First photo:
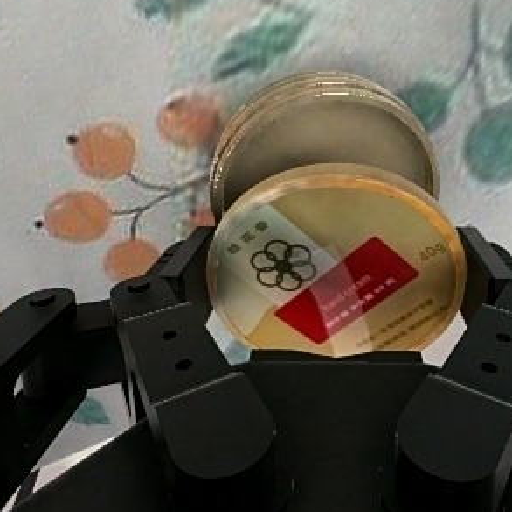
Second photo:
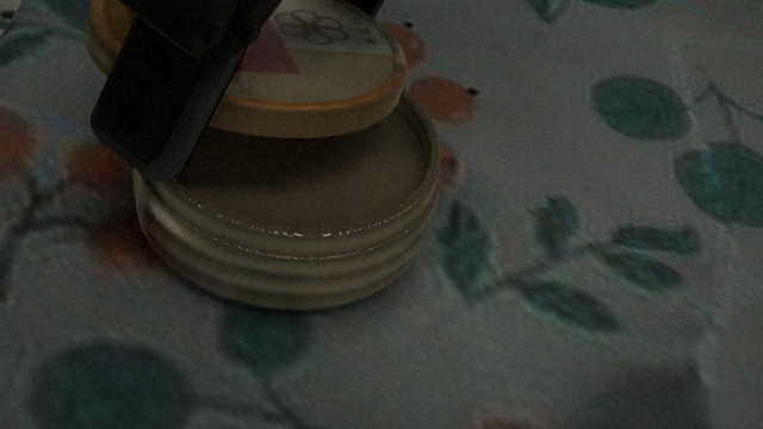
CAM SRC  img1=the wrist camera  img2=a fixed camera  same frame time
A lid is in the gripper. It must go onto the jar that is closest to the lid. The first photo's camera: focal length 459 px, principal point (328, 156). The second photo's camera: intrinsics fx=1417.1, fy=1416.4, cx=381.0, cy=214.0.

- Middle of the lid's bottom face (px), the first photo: (336, 271)
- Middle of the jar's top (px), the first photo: (331, 203)
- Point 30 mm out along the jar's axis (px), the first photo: (354, 265)
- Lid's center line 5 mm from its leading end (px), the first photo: (336, 283)
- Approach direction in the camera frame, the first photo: [-0.18, -0.43, 0.88]
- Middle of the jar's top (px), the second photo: (292, 132)
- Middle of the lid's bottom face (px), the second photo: (245, 58)
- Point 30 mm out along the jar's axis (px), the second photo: (308, 28)
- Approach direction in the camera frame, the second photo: [-0.16, 0.73, 0.66]
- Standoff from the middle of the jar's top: 13 mm
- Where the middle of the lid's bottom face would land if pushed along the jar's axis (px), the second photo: (240, 103)
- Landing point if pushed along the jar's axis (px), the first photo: (327, 244)
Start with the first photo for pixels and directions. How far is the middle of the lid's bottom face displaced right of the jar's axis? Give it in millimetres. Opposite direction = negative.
-5
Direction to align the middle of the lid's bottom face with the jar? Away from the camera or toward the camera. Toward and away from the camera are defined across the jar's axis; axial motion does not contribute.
Toward
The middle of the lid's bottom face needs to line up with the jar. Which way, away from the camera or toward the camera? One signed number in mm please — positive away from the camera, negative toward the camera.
-15
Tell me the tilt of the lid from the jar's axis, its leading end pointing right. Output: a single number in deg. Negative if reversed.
11
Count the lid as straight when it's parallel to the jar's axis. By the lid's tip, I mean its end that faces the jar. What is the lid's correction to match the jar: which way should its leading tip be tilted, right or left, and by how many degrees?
Left, 11 degrees
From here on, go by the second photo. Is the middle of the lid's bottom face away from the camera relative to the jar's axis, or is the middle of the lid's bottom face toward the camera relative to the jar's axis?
Away
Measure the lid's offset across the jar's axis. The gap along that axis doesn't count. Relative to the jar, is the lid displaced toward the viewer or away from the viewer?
Away from the viewer
